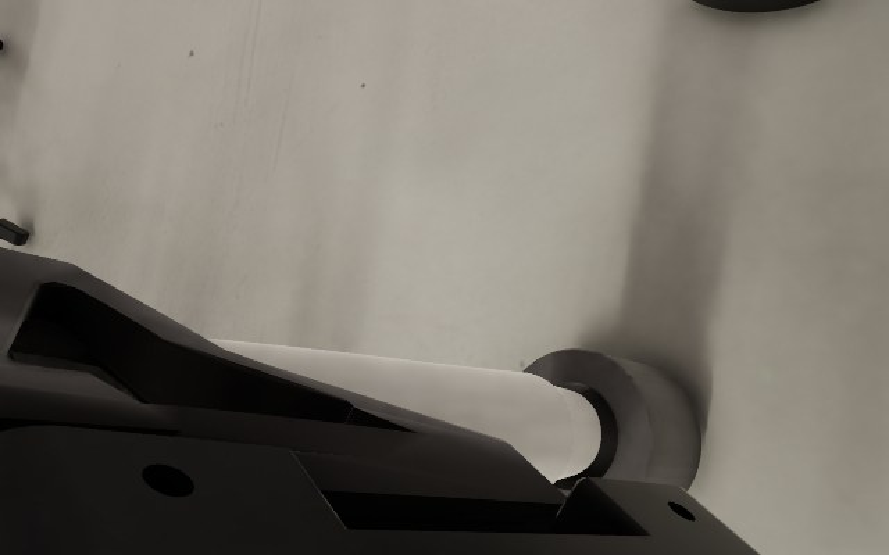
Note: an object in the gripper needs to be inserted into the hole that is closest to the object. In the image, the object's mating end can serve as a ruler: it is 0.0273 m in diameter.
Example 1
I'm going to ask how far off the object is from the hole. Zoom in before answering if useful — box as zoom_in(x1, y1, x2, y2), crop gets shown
zoom_in(410, 255, 710, 555)
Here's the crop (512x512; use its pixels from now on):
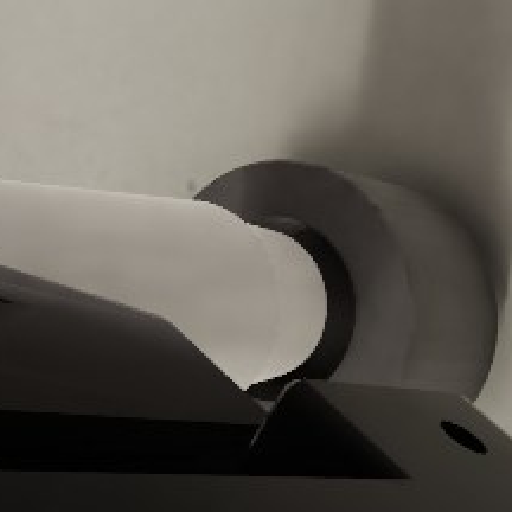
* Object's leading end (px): [263, 302]
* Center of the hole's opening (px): [272, 308]
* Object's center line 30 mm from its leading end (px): [164, 304]
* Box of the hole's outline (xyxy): [194, 217, 355, 401]
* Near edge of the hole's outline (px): [355, 316]
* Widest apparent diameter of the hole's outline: 184 px
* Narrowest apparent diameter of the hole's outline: 160 px
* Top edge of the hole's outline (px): [278, 217]
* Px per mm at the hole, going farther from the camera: 5.1
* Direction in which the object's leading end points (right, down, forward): [0.60, 0.13, 0.79]
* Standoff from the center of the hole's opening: 14 mm
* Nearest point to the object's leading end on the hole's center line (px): [232, 304]
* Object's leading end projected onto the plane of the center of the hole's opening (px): [302, 306]
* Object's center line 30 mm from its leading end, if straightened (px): [164, 292]
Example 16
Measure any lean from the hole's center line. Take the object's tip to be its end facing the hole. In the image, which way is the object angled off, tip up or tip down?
Tip up
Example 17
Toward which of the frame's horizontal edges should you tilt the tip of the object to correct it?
Toward the bottom edge
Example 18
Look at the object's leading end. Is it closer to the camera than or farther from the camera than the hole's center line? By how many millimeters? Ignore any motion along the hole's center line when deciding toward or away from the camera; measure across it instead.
Closer, 6 mm
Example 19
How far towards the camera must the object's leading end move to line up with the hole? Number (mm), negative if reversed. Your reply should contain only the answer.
-6
